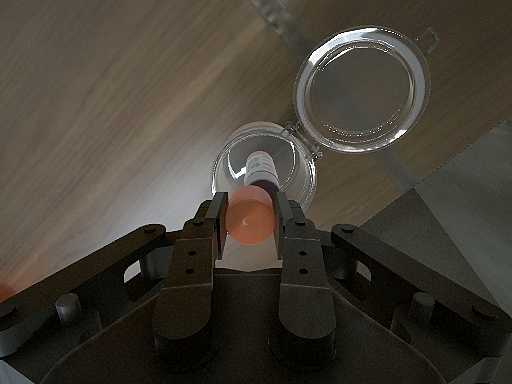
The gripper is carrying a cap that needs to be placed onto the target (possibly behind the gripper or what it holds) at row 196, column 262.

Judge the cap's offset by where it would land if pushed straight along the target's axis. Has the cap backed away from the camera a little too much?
Yes

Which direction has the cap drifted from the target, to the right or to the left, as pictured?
It has drifted to the left.

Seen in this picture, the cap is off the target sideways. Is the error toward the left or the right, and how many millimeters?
Toward the left, 8 mm
